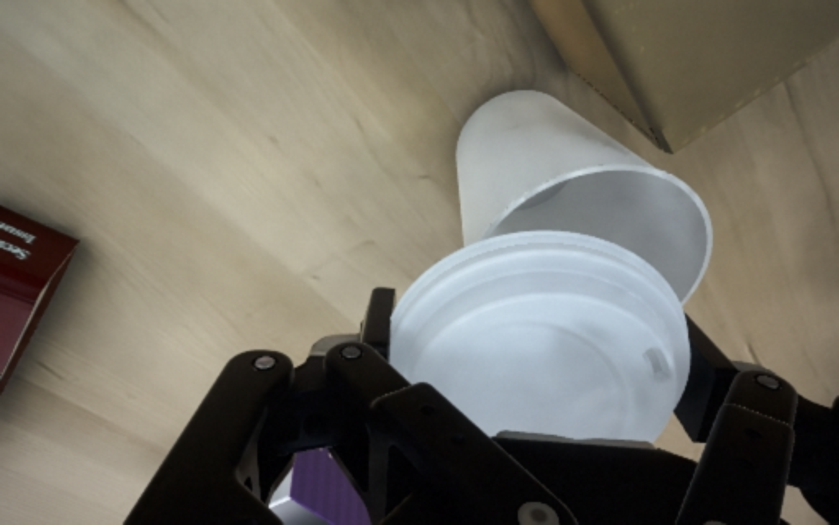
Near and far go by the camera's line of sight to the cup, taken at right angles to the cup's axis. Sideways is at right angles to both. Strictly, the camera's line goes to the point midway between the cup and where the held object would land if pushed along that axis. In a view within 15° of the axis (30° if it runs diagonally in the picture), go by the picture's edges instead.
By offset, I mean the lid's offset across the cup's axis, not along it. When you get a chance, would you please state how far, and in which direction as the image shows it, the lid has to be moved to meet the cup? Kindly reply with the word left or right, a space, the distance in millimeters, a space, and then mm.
right 25 mm
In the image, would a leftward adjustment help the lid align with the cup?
No
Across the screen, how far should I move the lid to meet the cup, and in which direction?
25 mm to the right
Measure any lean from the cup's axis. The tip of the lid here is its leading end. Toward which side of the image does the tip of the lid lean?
Right
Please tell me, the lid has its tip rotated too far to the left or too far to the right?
Too far to the right.
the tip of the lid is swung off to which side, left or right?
right
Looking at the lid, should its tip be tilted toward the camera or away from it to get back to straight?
toward
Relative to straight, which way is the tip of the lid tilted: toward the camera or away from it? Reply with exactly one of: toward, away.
away
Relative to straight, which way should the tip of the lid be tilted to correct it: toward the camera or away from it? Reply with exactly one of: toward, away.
toward
